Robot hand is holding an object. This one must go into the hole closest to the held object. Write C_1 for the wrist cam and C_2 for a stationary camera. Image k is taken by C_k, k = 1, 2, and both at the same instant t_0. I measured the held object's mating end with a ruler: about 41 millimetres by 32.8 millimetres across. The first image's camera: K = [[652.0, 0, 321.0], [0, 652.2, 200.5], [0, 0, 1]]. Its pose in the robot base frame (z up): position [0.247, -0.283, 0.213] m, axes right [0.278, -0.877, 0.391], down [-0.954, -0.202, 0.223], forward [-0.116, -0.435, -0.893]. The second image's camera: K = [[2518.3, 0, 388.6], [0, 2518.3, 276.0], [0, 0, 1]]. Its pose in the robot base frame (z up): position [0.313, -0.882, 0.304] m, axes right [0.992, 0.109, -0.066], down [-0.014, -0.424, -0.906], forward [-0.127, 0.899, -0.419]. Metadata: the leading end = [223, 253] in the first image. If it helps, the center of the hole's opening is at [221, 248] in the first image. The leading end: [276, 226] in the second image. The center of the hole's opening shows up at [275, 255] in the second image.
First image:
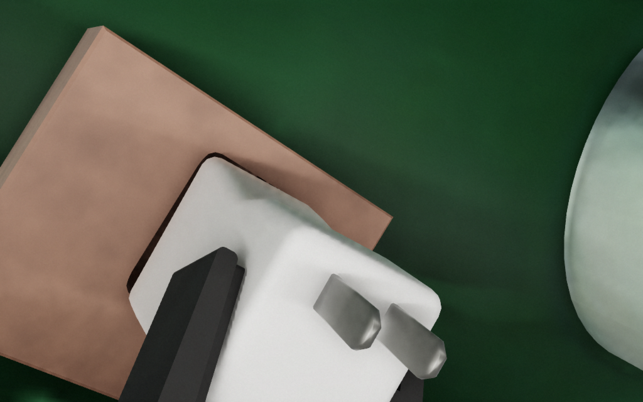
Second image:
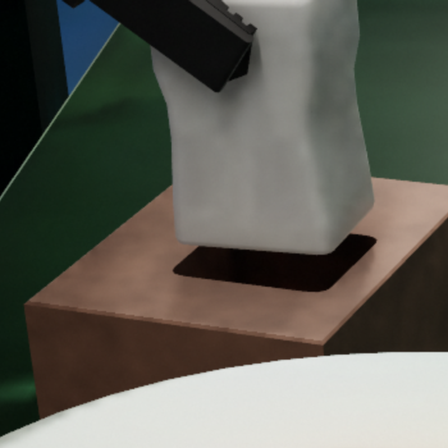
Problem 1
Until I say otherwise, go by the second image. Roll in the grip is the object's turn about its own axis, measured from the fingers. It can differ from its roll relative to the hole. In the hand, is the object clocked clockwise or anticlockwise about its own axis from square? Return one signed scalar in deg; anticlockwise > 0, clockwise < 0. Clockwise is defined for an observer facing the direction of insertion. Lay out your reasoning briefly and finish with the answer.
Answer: Across its leading end, its midline runs from [200, 220] to [354, 231]
Square in the fingers, that would run from [201, 219] to [353, 232]
So it's rolled about 2° anticlockwise
So: +2

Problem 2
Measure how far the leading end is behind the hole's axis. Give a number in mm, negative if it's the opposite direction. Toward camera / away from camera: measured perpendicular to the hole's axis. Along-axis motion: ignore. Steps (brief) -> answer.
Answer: The second image: leading end at [276, 226], hole at [275, 255]
The first image: leading end at [223, 253], hole at [221, 248]
Let g be the gap along the axis, d the offset away from the second image's camera, and s the offset to the right in the second image
s ≈ 1.0 mm
In the second image it looks 7.0 mm out along the axis: 0.91 g + 0.41 d = 7.0
In the first image it looks 1.2 mm out along the axis: 0.38 g - 0.63 d - 0.67 s = 1.2
Solving: g = 7.1 mm, d = 1.3 mm
So: +1.3

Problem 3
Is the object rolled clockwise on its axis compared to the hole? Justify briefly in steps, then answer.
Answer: Across its leading end, its midline runs from [200, 220] to [354, 231]
Matched to the hole, that would run from [202, 218] to [353, 233]
So it's rolled about 3° anticlockwise
So: No

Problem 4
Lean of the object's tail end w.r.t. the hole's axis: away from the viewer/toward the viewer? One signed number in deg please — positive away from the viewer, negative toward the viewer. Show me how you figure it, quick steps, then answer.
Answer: If it were straight, the object would be seen about 67° from end-on
It's seen about 67° from end-on
Its tail end leans 67 - 67 = 0°
So: 0

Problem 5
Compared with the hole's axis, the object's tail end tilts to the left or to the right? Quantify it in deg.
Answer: 1 degree left

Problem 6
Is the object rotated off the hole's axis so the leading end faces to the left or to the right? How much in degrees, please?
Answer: 1 degree right
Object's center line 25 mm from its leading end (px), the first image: [251, 289]
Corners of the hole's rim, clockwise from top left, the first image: [209, 146], [313, 210], [231, 342], [119, 290]
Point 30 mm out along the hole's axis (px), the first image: [256, 288]
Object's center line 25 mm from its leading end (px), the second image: [266, 129]
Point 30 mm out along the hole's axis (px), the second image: [264, 140]
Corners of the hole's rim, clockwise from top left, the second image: [166, 273], [229, 219], [382, 237], [324, 294]
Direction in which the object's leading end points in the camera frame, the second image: [0.08, 0.91, 0.41]
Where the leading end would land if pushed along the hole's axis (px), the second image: [279, 252]
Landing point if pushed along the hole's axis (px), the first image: [216, 244]
